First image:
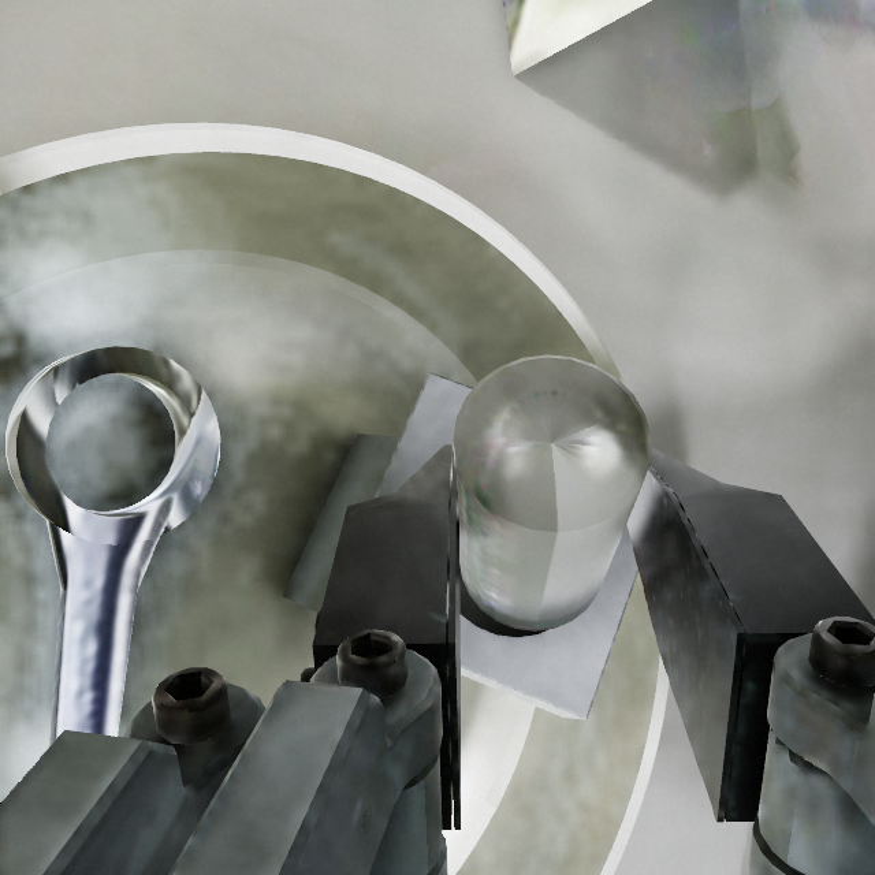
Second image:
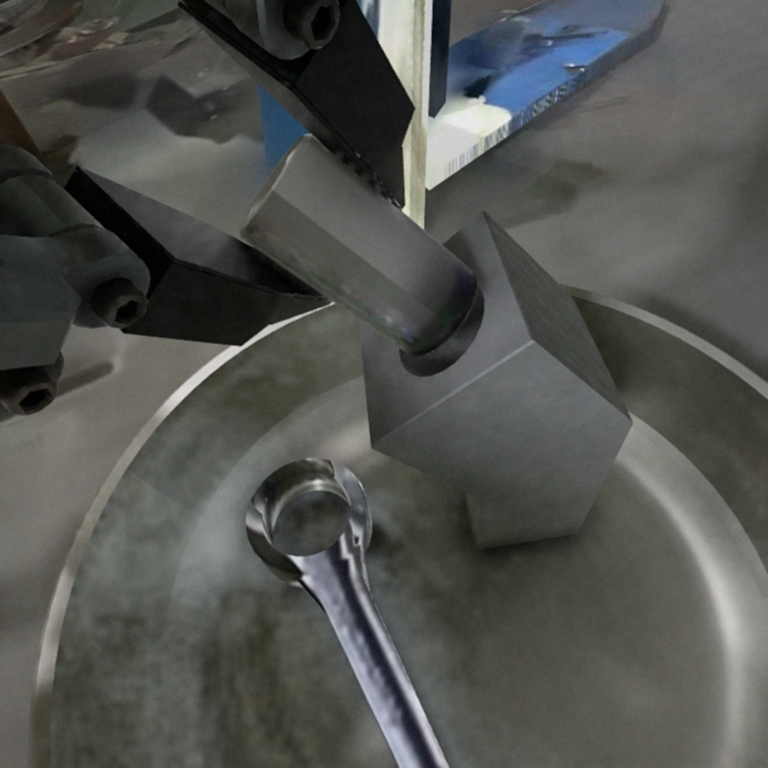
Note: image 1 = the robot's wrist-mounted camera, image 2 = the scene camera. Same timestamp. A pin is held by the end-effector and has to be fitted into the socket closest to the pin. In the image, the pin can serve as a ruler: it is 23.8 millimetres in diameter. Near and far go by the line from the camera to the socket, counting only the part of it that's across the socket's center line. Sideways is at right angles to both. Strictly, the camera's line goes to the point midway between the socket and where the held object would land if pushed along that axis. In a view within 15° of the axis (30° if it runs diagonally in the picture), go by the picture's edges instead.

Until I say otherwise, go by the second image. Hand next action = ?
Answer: Swing the pin's tail end 10° nearer to the camera, pivoting on its leading end. Move the pin 2.6 mm toward the bottom of the picture and 1.2 mm further from the camera. Then guide it straight in.
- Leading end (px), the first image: (531, 561)
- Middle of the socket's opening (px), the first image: (514, 558)
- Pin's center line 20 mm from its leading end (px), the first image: (539, 517)
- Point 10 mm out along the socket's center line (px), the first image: (517, 548)
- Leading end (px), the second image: (441, 314)
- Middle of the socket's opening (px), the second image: (439, 326)
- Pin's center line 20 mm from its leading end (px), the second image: (375, 264)
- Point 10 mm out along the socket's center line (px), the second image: (410, 306)
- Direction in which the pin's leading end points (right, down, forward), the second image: [0.75, 0.49, 0.44]
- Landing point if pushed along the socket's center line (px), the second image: (448, 319)
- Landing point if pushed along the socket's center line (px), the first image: (530, 563)

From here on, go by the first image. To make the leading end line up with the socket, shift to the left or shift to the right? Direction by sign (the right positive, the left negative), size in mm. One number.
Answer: -2.7

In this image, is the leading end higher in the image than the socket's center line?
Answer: No

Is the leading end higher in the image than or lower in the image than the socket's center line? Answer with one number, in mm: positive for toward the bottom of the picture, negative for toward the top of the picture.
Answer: +1.0
